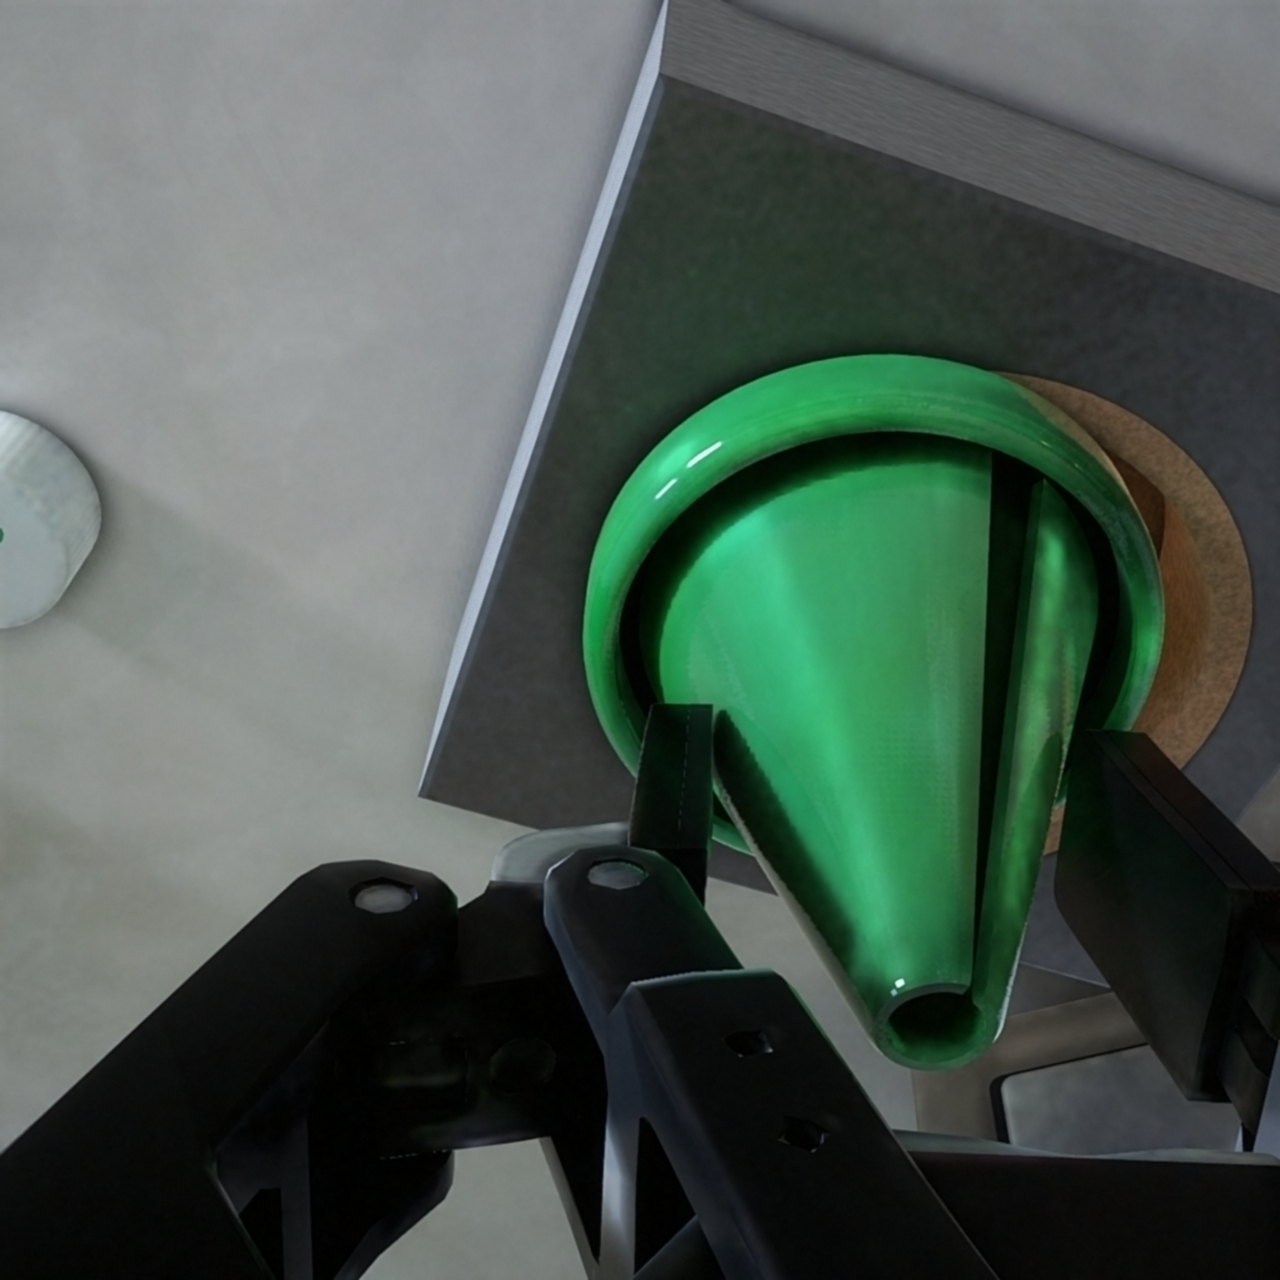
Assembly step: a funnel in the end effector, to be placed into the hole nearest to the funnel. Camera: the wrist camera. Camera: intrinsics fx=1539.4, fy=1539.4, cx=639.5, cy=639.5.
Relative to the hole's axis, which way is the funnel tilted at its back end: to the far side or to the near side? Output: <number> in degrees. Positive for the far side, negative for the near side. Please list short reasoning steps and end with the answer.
If it were straight, the funnel would be seen about 35° from end-on
It's seen about 33° from end-on
Its back end leans 35 - 33 = 2° to the near side, so its leading end points to the far side
So: -2

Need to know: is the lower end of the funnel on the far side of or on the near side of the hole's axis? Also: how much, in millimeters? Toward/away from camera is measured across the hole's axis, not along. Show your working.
Leading end at (863, 612), hole at (927, 653)
Gap along the axis ≈ 2.1 mm
Pushed straight in, it lands at (862, 603)
Its miss has a component of 59.7 px to the near side
Scale that way ≈ 6.29 px/mm
Offset = 59.7 / 6.29 = 9.5 mm
So: 9.5 mm to the near side

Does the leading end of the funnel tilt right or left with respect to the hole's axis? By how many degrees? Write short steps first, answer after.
Leading end at (863, 612)
50 mm back along its center line: (910, 882)
If it were straight, that would be at (898, 899)
The difference has a component of 14.4 px right
At about 10.16 px/mm, that's 14.4 / 10.16 = 1.4 mm
Its back end leans asin(1.4 / 50) = 2° that way, so its leading end points left
So: 2° left

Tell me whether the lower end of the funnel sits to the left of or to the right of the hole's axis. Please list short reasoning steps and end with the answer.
Leading end at (863, 612), hole at (927, 653)
Gap along the axis ≈ 2.1 mm
Pushed straight in, it lands at (862, 603)
Its miss has a component of 57.2 px left
Scale that way ≈ 7.88 px/mm
Offset = 57.2 / 7.88 = 7.3 mm
So: Left
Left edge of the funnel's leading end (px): (594, 656)
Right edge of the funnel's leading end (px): (1146, 566)
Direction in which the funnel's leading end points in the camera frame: [0.03, -0.55, 0.84]
